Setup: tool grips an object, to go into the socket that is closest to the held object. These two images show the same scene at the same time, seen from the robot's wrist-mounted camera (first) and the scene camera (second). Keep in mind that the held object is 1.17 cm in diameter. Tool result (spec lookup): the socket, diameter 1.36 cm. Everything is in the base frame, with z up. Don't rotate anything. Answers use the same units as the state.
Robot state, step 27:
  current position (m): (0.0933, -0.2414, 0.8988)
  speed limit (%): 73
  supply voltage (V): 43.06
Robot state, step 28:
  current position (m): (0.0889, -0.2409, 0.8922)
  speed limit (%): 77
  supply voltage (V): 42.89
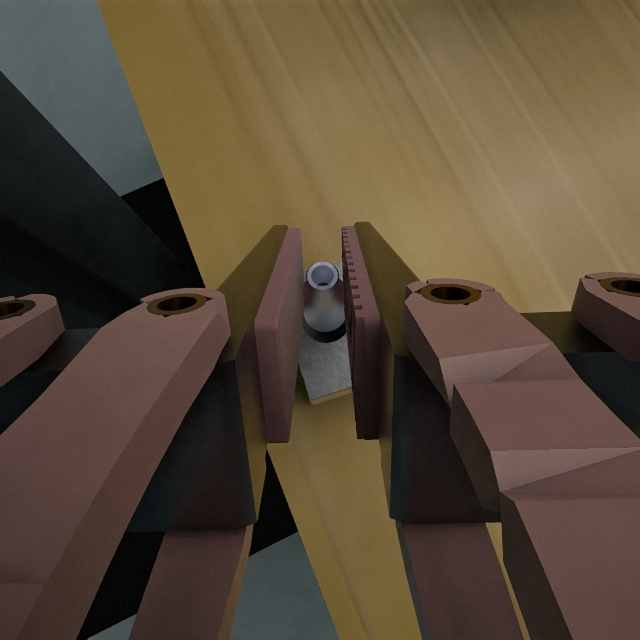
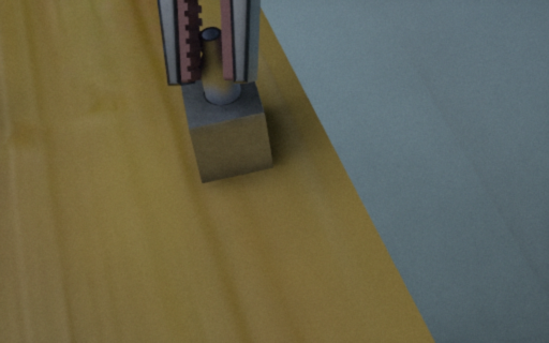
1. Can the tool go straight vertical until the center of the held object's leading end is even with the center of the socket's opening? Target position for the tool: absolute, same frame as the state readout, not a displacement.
(0.0889, -0.2409, 0.8911)
